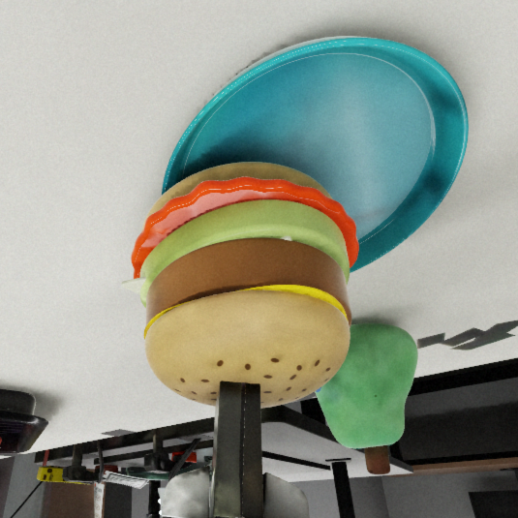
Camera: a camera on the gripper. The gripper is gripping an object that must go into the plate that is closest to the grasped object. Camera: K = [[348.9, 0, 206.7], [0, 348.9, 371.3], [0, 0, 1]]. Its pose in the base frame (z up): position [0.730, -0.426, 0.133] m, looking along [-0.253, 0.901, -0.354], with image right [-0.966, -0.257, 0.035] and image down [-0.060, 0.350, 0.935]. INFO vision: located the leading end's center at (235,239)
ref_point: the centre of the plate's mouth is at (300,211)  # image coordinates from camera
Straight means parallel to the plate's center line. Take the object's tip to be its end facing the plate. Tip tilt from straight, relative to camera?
3° toward the camera.
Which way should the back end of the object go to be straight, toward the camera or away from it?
Toward the camera, by 3°.
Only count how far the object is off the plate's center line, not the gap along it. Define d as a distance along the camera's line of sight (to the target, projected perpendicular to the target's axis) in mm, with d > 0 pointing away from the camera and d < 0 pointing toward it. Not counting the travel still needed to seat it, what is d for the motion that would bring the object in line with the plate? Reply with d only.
-2.1
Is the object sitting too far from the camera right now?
Yes
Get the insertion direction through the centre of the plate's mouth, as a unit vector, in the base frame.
[0.00, 0.00, -1.00]
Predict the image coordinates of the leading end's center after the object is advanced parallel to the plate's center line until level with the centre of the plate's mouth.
(234,229)
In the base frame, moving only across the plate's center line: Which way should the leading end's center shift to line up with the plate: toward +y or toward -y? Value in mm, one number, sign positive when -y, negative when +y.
+13.7
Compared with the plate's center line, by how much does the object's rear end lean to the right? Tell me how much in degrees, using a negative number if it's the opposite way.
-1
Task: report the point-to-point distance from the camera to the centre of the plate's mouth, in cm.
14.2 cm
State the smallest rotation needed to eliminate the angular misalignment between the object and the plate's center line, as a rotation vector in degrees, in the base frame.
[3, 1, 0]
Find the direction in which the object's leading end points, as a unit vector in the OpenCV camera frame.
[-0.04, -0.95, 0.30]
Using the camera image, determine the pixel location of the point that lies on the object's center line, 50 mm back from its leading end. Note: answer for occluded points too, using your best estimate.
(244,365)
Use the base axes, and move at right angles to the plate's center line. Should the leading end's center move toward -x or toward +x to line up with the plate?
-x
